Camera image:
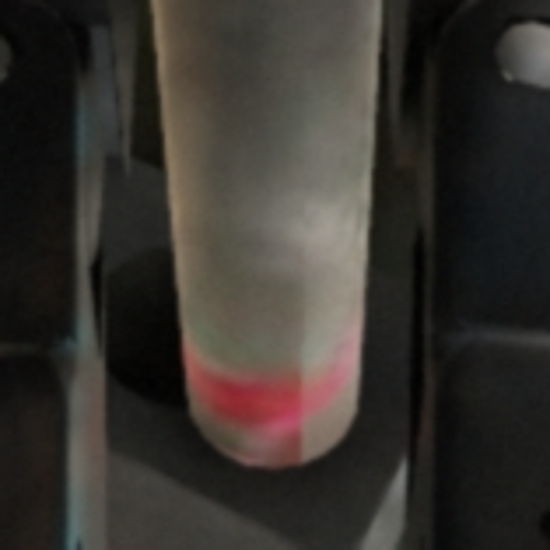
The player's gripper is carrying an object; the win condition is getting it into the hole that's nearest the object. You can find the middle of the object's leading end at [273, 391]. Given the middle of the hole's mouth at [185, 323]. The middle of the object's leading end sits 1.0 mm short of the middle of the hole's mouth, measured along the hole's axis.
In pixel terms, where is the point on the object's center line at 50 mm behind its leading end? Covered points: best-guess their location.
[262, 106]
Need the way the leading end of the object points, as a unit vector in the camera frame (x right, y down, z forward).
[-0.02, 0.74, 0.68]
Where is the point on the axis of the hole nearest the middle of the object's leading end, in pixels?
[185, 318]
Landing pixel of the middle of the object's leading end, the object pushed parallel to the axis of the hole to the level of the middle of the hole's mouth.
[272, 396]
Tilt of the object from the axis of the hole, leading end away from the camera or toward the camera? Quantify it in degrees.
away, 2 degrees
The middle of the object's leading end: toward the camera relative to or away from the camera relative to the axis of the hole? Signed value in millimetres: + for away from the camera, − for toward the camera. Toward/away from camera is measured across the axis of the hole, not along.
-8.1
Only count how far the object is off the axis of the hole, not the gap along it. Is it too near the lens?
Yes
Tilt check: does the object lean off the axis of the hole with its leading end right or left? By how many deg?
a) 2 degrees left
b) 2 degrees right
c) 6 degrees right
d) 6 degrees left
c
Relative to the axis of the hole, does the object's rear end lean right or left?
left
